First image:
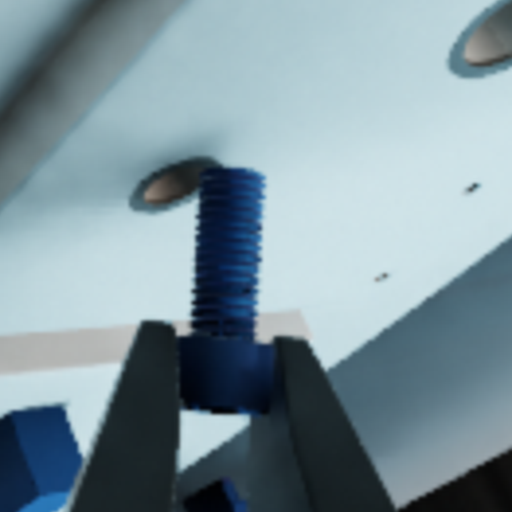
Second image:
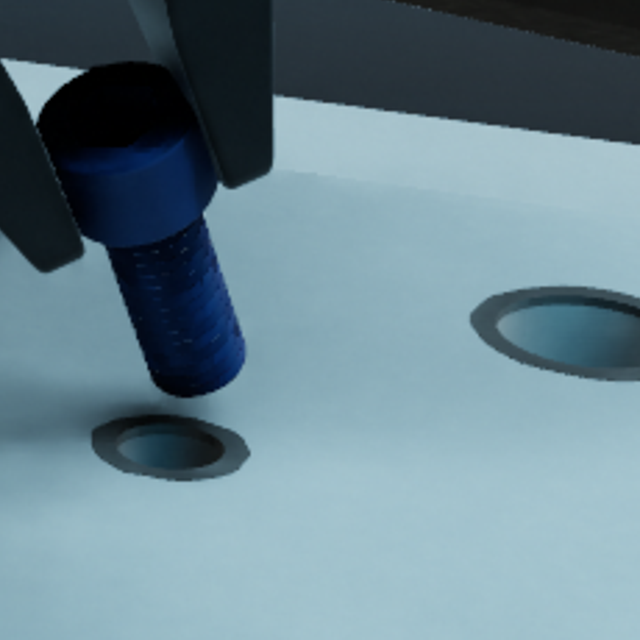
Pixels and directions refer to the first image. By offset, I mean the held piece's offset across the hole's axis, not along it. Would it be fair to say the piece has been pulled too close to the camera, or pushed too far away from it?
pulled
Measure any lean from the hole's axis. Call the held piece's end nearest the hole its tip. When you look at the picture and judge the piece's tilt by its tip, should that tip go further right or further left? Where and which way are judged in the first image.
The tip should go further left.
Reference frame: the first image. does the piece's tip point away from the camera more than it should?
no
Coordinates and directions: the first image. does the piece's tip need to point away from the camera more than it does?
yes
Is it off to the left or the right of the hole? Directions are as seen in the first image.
right
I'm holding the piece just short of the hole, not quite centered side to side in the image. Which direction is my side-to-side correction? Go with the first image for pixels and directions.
Leftward.
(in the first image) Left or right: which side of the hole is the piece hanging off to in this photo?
right
